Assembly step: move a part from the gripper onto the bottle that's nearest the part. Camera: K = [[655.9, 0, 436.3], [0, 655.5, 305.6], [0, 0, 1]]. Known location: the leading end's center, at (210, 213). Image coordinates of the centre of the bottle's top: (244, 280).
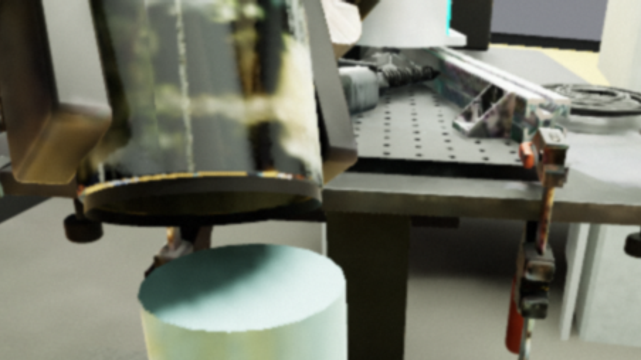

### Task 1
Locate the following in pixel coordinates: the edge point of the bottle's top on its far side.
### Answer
(239, 242)
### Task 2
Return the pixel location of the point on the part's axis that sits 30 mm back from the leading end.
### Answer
(188, 29)
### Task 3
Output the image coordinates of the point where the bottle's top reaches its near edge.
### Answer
(251, 329)
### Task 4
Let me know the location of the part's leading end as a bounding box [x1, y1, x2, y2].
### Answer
[85, 192, 321, 229]
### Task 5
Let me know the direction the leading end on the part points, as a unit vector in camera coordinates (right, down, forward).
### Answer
[0.11, 0.99, 0.02]
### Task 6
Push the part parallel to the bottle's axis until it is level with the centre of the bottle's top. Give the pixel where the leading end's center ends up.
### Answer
(215, 262)
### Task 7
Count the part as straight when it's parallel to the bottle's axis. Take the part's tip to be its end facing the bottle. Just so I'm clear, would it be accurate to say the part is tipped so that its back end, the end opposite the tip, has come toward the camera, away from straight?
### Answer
No
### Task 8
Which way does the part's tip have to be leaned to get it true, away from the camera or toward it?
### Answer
Away
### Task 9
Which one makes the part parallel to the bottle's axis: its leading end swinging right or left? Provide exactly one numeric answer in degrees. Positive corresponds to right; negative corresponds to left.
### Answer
-2
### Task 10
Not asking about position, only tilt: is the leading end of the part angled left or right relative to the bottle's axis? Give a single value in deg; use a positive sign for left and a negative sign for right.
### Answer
-2
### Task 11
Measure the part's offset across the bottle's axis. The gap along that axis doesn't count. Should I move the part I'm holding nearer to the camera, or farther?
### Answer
I should move it nearer.
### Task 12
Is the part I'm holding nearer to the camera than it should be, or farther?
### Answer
It's farther than it should be.
